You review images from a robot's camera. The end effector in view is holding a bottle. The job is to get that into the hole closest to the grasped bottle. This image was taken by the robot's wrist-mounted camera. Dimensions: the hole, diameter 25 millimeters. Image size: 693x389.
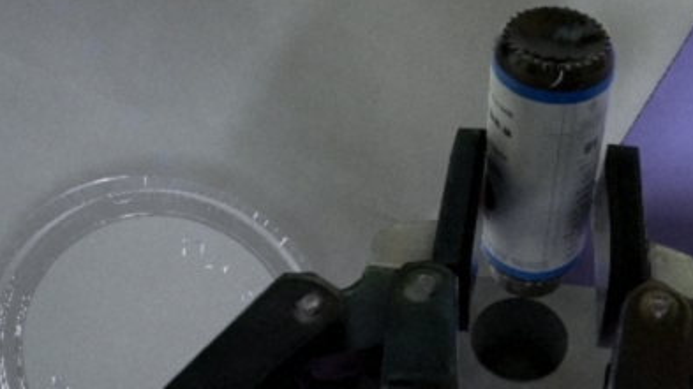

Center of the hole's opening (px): (519, 337)
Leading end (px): (528, 266)
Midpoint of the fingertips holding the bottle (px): (540, 166)
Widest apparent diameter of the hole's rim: 98 px
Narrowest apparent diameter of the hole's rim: 83 px
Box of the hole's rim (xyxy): [470, 297, 568, 381]
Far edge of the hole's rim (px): (524, 298)
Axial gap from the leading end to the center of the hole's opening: 23 mm
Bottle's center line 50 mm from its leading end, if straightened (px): (549, 108)
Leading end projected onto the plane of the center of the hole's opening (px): (520, 325)
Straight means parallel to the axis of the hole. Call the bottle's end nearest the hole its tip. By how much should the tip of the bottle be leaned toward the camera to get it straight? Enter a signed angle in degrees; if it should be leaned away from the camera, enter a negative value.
2°
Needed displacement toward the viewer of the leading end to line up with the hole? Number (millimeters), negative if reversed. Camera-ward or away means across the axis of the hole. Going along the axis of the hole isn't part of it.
4
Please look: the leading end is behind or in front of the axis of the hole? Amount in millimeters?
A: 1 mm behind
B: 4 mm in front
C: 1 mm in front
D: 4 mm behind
D
